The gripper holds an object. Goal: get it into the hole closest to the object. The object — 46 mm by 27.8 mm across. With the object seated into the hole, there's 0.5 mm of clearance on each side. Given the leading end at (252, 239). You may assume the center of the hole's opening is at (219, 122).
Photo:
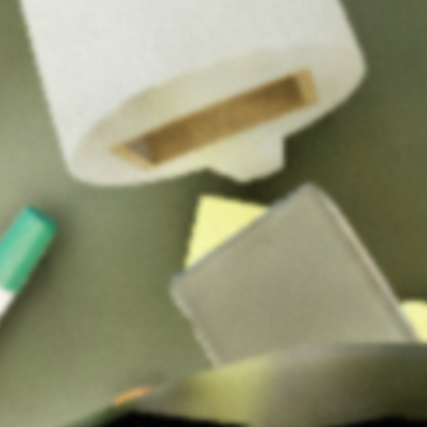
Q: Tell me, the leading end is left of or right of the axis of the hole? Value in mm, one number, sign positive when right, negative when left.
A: -2.2

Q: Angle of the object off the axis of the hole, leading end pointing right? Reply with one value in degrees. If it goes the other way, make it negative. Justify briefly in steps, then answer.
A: Leading end at (252, 239)
30 mm back along its center line: (310, 331)
If it were straight, that would be at (289, 343)
The difference has a component of 22.8 px right
At about 3.77 px/mm, that's 22.8 / 3.77 = 6.0 mm
Its back end leans asin(6.0 / 30) = 12° that way, so its leading end points left
So: -12

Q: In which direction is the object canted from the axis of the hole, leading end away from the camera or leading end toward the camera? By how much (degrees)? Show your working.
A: If it were straight, the object would be seen about 82° from end-on
It's seen about 73° from end-on
Its back end leans 82 - 73 = 9° toward the camera, so its leading end points away from the camera
So: Away, 9°

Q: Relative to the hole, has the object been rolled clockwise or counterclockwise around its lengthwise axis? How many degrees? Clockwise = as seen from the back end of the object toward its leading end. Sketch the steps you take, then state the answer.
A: Across its leading end, its midline runs from (186, 286) to (321, 190)
Matched to the hole, that would run from (183, 285) to (323, 193)
So it's rolled about 6° counterclockwise
So: Counterclockwise, 6°

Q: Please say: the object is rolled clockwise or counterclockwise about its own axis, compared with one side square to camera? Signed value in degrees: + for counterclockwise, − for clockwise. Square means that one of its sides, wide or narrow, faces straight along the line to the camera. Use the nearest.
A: 10

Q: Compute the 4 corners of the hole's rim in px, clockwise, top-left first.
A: (121, 145), (296, 74), (306, 105), (155, 165)

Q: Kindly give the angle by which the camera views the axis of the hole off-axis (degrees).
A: 72°

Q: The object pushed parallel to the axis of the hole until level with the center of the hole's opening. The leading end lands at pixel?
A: (213, 131)

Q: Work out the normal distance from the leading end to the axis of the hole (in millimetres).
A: 6.4 mm
